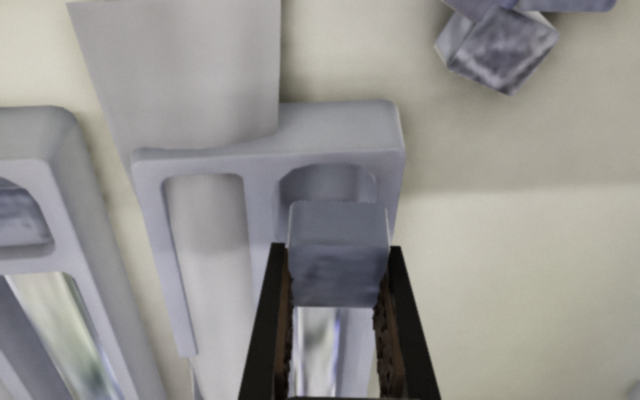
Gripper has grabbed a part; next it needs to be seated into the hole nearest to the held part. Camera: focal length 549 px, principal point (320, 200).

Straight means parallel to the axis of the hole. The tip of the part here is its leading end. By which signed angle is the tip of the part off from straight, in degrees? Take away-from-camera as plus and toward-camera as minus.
-5°

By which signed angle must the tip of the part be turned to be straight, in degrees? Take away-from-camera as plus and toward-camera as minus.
+5°

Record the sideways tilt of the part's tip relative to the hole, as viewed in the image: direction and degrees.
Right, 8°

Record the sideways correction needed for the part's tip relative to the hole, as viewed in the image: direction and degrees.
Left, 8°

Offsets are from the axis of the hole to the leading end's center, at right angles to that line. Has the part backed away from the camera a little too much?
No

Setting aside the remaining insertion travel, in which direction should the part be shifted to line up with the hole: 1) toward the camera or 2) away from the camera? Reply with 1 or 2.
2

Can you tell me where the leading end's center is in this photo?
(335, 232)

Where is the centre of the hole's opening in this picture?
(325, 211)

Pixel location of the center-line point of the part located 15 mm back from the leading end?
(336, 273)

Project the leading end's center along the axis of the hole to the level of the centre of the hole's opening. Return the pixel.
(324, 175)
